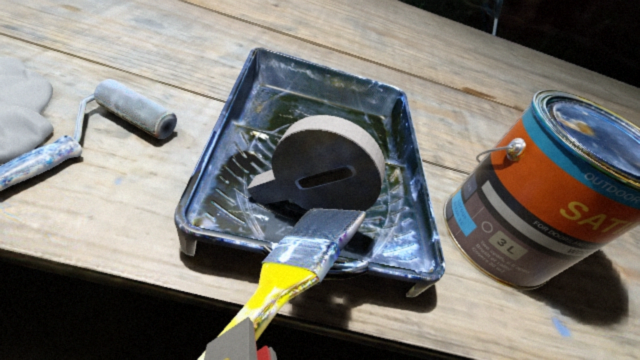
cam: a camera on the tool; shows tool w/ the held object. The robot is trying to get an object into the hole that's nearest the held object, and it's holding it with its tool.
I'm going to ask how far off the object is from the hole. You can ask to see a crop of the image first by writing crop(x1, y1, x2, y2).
crop(170, 100, 430, 360)
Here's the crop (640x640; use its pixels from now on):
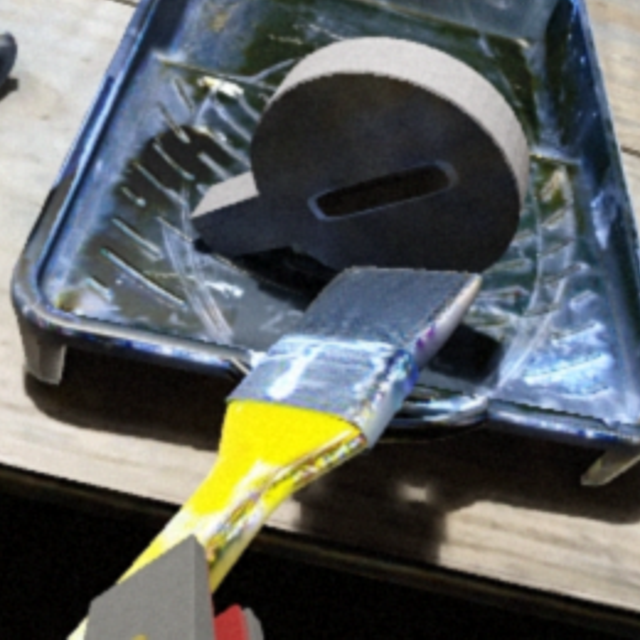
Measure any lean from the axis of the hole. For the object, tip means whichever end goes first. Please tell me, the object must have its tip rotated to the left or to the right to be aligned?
To the left.
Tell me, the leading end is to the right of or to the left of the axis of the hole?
right
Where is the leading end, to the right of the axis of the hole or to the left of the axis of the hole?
right
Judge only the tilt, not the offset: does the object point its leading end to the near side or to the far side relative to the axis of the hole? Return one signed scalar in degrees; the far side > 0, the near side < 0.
3
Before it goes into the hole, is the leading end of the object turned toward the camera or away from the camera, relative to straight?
away
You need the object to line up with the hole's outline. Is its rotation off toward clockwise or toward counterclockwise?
It's off toward clockwise.
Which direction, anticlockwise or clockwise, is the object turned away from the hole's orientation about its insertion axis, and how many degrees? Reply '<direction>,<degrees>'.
clockwise,9
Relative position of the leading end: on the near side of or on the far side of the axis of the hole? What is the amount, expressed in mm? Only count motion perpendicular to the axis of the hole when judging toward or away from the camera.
1.7 mm to the far side
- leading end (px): (412, 274)
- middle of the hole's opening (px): (379, 192)
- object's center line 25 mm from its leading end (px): (374, 323)
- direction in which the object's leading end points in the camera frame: [0.49, -0.50, 0.72]
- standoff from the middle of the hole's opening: 27.1 mm
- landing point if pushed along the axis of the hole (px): (433, 217)
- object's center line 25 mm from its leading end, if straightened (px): (391, 334)
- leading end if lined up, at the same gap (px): (355, 247)
